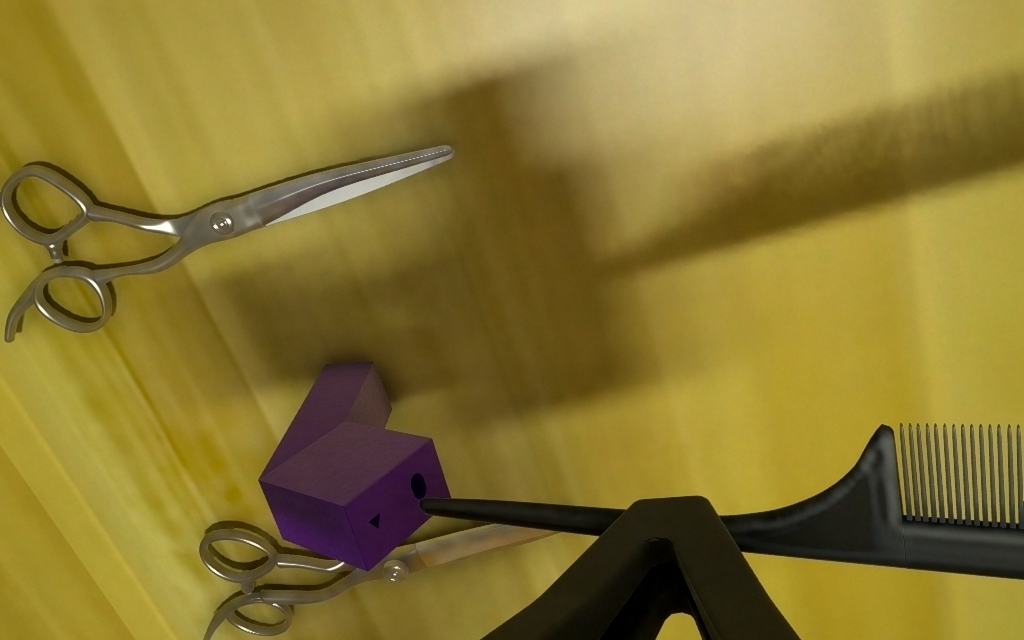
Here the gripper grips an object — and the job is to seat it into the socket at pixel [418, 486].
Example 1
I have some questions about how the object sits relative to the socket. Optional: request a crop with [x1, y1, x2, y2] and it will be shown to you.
[240, 330, 550, 640]
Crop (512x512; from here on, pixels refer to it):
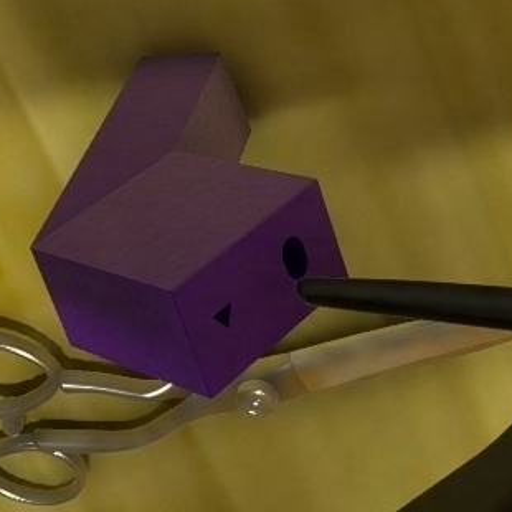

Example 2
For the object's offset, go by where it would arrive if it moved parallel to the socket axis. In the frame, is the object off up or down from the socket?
down

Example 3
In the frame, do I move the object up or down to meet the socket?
up

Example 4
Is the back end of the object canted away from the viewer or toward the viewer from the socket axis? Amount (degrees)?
away, 8°

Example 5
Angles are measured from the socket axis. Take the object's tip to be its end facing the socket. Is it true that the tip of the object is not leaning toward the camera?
No

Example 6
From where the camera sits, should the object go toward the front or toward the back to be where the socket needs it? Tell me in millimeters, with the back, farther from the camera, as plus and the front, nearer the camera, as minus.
+17.2 mm

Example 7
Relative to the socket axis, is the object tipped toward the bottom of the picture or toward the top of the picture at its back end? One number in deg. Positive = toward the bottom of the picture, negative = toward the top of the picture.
-8

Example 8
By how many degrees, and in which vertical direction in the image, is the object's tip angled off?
8° down
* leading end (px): [298, 290]
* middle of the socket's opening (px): [295, 258]
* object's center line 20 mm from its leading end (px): [420, 301]
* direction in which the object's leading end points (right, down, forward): [-0.86, 0.05, 0.51]
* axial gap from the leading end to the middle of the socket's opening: 19.7 mm
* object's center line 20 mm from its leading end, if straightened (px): [403, 319]
